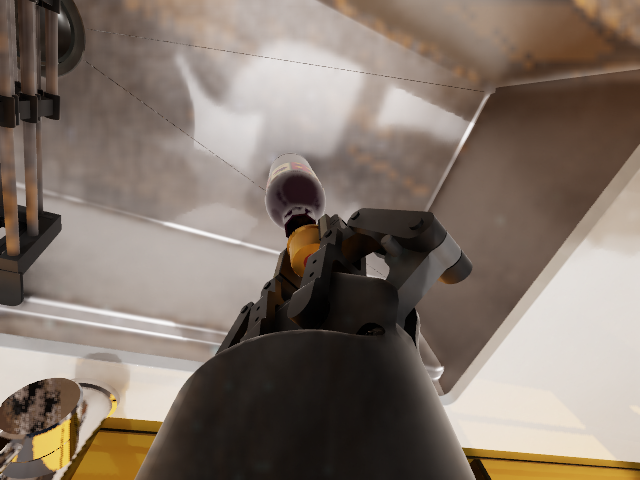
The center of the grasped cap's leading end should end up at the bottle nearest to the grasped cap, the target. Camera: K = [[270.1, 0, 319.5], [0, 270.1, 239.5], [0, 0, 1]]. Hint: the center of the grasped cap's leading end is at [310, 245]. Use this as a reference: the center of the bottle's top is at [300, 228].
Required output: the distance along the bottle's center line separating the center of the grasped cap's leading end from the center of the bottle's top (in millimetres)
26.4
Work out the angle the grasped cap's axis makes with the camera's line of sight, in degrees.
34
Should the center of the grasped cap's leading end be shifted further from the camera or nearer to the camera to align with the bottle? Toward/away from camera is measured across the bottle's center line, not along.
Nearer
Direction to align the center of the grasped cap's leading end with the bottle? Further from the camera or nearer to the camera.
Nearer
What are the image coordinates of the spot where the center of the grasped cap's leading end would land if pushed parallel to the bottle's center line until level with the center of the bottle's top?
[307, 230]
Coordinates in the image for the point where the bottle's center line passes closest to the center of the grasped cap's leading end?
[303, 243]
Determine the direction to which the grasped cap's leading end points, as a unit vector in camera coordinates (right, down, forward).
[-0.15, -0.52, 0.84]
